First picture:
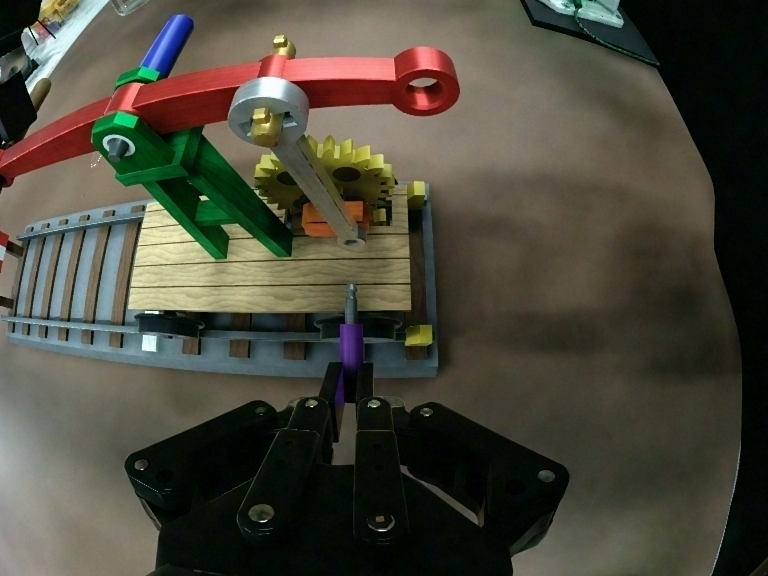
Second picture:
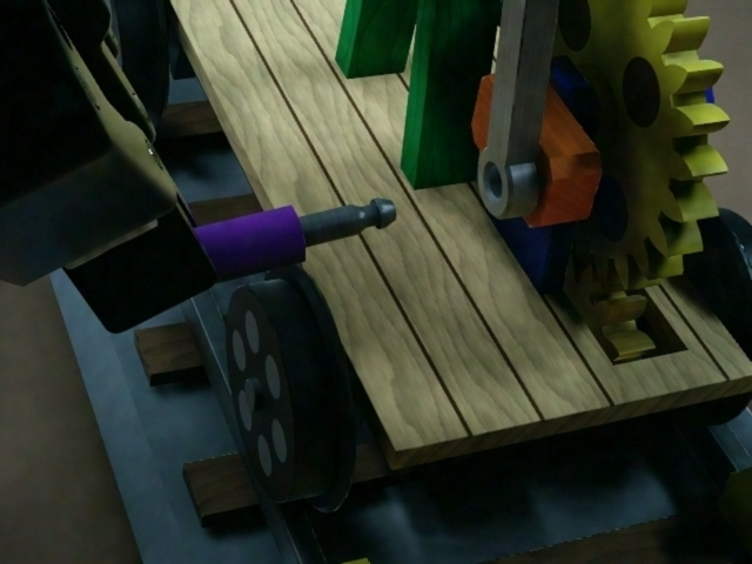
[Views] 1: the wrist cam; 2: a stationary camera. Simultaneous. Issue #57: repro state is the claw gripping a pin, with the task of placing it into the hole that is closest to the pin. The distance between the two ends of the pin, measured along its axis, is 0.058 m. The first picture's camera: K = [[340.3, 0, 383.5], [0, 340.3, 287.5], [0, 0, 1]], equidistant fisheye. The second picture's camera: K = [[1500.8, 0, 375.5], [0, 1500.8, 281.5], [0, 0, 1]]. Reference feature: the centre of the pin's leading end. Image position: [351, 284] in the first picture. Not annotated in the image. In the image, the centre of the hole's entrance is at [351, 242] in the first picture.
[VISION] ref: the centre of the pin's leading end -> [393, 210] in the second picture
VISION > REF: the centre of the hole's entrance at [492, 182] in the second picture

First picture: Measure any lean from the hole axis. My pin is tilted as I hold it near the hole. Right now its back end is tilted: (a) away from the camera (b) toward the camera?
a
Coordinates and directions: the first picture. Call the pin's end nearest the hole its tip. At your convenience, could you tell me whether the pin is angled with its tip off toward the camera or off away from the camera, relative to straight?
Toward
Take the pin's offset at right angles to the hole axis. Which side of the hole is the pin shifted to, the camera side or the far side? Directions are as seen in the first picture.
The far side, 3.1 mm.
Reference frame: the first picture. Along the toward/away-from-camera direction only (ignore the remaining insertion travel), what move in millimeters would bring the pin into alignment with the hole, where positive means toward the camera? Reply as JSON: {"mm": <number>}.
{"mm": 3.1}
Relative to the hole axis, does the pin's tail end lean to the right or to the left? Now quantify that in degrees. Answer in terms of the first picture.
1° right
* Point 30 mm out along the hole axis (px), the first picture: [350, 301]
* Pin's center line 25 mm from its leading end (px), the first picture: [351, 335]
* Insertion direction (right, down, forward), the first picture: [-0.01, -0.97, 0.22]
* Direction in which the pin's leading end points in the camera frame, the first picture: [-0.01, -0.99, 0.13]
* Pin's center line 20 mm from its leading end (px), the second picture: [295, 234]
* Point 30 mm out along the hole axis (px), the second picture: [350, 205]
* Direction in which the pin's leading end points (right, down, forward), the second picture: [0.93, -0.24, 0.27]
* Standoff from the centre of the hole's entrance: 20.9 mm
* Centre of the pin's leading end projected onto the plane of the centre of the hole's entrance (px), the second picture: [489, 193]
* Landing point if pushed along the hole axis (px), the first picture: [351, 244]
